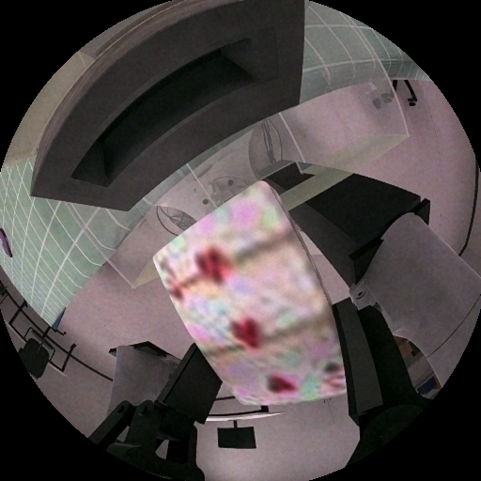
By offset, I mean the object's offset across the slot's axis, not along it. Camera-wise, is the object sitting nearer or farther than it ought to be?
farther
